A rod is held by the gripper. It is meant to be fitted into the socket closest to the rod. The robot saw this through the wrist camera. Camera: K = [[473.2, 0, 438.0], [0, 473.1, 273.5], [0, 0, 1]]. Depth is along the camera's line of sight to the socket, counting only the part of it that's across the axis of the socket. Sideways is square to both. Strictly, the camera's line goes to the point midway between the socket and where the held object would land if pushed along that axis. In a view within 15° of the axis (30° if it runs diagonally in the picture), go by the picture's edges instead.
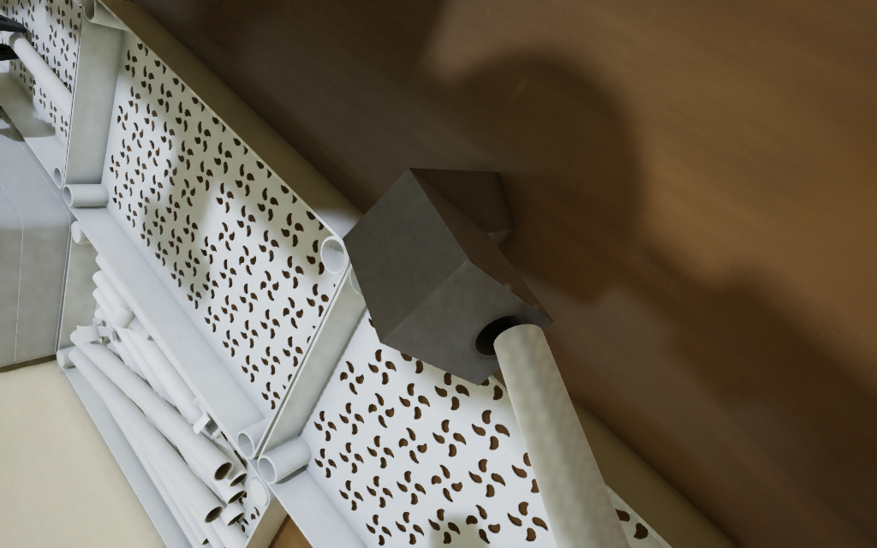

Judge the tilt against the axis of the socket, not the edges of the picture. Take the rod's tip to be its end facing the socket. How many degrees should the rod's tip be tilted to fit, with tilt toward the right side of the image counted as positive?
-12°
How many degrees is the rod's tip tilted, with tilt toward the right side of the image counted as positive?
12°
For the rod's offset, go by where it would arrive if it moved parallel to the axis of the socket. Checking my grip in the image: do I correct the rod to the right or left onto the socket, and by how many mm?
Left, 4.5 mm
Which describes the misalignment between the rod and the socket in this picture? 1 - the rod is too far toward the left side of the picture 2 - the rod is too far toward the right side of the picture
2
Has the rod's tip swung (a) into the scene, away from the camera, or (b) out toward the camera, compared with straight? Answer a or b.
b
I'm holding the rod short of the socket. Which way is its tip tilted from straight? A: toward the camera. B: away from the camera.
A
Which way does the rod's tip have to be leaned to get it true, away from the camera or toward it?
Away
